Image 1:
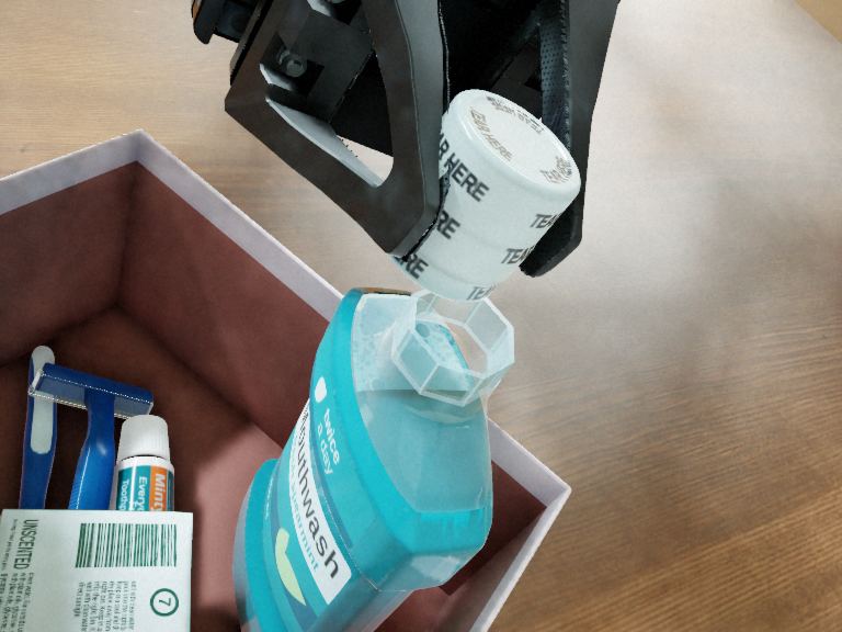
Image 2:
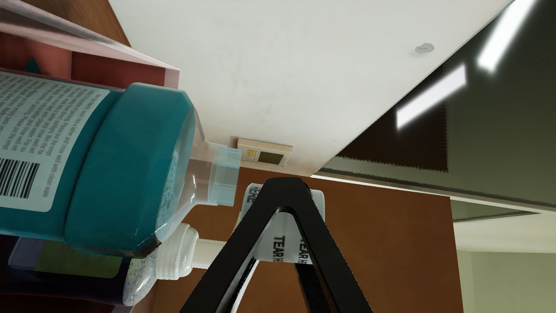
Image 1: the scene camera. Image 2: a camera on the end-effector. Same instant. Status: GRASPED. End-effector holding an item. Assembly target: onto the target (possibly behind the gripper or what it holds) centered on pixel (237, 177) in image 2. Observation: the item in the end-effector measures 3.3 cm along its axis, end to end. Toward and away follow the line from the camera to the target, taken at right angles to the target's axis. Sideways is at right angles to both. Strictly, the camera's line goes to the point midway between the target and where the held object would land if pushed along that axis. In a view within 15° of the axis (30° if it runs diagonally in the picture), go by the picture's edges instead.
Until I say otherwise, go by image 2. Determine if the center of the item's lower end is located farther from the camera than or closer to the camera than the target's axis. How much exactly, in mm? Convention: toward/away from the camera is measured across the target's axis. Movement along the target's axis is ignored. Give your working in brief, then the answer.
Image 2: leading end at (245, 219), target at (237, 177)
Image 1: leading end at (434, 249), target at (462, 327)
Let g be the gap along the axis, d the offset away from image 2's camera, and s the offset downward in image 2
s ≈ 17.4 mm
In image 2 it looks 6.3 mm out along the axis: 1.0 g + 0.01 d = 6.3
In image 1 it looks 10.8 mm out along the axis: 0.73 g - 0.61 d + 0.31 s = 10.8
Solving: g = 6.3 mm, d = -1.3 mm
Final answer: Closer, 1.3 mm
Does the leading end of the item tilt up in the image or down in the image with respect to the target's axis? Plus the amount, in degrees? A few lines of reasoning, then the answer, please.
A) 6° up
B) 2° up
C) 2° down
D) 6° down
Leading end at (245, 219)
20 mm back along its center line: (291, 223)
If it were straight, that would be at (290, 224)
The difference has a component of 1.9 px up in the image
At about 2.33 px/mm, that's 1.9 / 2.33 = 0.8 mm
Its back end leans asin(0.8 / 20) = 2° that way, so its leading end points down in the image
Final answer: C
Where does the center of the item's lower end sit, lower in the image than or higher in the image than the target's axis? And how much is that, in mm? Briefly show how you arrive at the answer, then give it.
Leading end at (245, 219), target at (237, 177)
Gap along the axis ≈ 6.3 mm
Pushed straight on, it lands at (231, 217)
Its miss has a component of 39.8 px down in the image
Scale that way ≈ 2.29 px/mm
Offset = 39.8 / 2.29 = 17.4 mm
Final answer: Lower, 17.4 mm
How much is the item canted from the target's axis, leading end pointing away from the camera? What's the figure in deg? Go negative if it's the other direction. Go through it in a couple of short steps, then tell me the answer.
If it were straight, the item would be seen about 92° from end-on
It's seen about 81° from end-on
Its back end leans 92 - 81 = 11° closer to the camera, so its leading end points farther from the camera
Final answer: 11
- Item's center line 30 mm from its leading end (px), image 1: (514, 148)
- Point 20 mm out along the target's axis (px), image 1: (503, 267)
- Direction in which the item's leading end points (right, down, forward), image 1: [-0.52, 0.62, 0.59]
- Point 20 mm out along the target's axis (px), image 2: (281, 184)
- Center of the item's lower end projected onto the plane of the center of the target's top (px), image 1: (423, 268)
